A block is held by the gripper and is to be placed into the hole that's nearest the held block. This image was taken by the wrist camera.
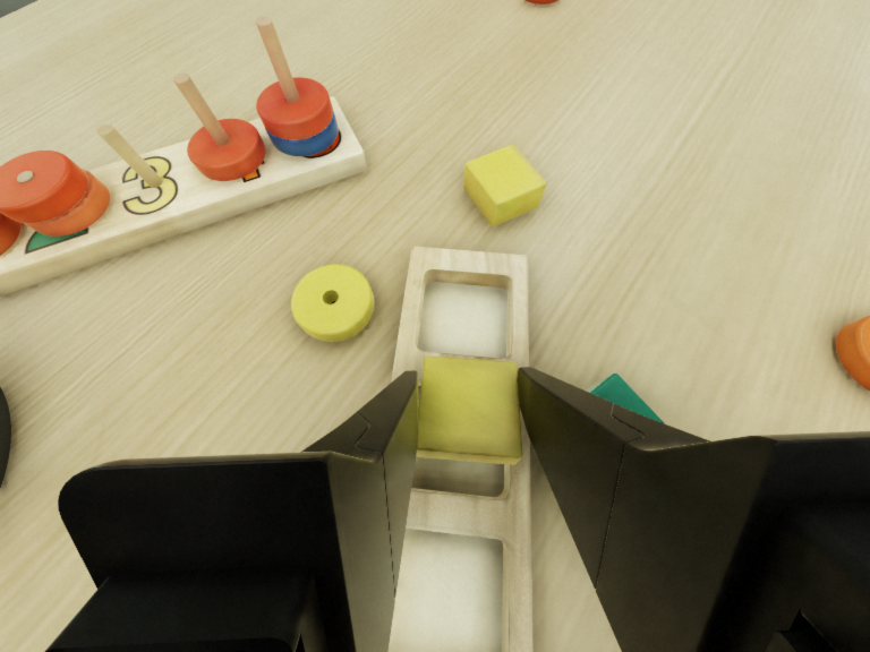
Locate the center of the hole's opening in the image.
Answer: (456, 435)
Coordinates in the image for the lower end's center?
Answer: (466, 413)
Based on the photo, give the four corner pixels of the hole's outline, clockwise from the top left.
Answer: (409, 377), (511, 387), (510, 502), (394, 488)
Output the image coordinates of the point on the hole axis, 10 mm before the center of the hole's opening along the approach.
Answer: (457, 432)
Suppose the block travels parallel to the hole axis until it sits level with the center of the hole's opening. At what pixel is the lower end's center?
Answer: (464, 418)
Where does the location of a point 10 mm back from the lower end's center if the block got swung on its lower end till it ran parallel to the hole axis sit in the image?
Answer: (468, 408)
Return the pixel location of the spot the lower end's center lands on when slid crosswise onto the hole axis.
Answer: (457, 432)
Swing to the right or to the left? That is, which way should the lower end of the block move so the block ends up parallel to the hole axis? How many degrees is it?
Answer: 1.2° right
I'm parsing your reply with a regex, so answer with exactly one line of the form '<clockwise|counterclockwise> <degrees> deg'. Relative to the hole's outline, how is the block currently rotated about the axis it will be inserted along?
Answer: counterclockwise 1.7 deg
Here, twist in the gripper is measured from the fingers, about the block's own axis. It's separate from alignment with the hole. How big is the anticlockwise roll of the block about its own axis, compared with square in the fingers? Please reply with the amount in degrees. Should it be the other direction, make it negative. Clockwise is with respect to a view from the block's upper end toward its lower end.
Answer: -6.5
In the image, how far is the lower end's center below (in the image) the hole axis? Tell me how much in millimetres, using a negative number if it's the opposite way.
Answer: -6.1
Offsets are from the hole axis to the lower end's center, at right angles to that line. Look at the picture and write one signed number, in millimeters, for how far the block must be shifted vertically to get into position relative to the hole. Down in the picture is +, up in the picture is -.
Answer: +6.1 mm
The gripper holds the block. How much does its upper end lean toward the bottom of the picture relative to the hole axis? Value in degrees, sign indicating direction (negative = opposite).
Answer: -11.0
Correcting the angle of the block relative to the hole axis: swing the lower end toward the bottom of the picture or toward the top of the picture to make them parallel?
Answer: Up
